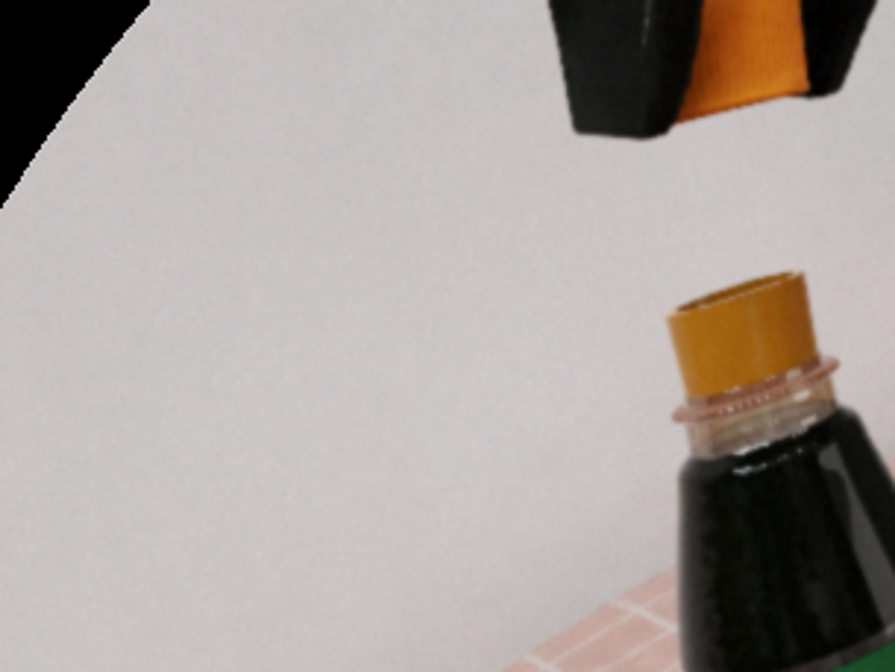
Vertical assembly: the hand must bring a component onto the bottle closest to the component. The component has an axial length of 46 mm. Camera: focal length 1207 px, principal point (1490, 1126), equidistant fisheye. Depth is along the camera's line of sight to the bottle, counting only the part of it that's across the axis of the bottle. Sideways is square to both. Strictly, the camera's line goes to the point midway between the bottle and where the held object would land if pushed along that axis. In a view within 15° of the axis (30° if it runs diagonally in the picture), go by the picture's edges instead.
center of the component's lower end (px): (716, 113)
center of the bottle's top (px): (733, 291)
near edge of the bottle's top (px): (734, 297)
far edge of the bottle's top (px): (732, 285)
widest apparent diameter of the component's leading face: 192 px
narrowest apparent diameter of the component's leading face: 4 px
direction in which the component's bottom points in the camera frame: [-0.09, 0.63, 0.77]
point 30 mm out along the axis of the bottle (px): (706, 131)
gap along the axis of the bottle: 33 mm
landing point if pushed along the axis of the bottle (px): (745, 288)
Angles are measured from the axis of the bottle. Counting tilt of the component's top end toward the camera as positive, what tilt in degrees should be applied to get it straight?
-2°
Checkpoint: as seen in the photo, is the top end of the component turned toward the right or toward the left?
right
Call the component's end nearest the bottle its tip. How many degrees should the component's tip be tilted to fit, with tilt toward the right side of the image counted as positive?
2°
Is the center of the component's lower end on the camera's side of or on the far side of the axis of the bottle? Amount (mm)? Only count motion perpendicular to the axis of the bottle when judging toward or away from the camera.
Can't tell exactly from this view: probably between 11 mm to the camera's side and 14 mm to the far side. I'd look again from closer, or from another side.
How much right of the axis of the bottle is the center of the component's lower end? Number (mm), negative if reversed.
+2
